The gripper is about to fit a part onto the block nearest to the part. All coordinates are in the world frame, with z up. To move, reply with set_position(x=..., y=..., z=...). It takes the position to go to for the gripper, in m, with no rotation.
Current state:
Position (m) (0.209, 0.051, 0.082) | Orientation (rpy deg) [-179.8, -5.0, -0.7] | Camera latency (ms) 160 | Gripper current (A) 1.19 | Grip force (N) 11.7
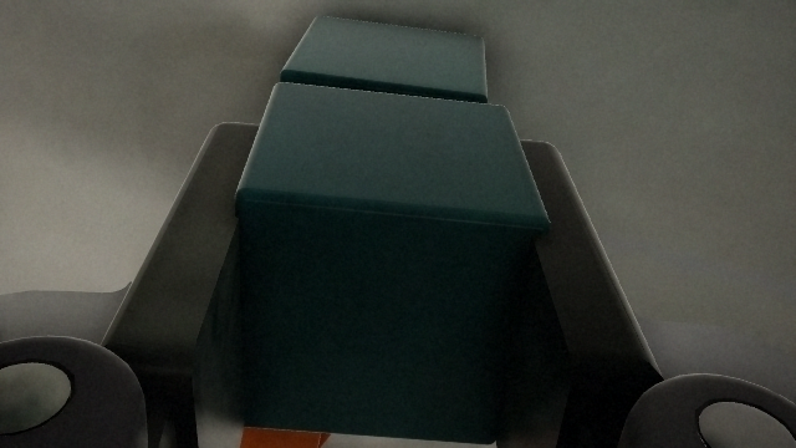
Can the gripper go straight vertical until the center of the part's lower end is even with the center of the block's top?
set_position(x=0.209, y=0.051, z=0.072)
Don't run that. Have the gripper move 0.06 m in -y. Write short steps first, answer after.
Now at (0.209, 0.051, 0.082)
Move by (0.000, -0.060, 0.000)
x: 0.209 + 0.000 = 0.209
y: 0.051 - 0.060 = -0.009
z: 0.082 + 0.000 = 0.082
Answer: set_position(x=0.209, y=-0.009, z=0.082)
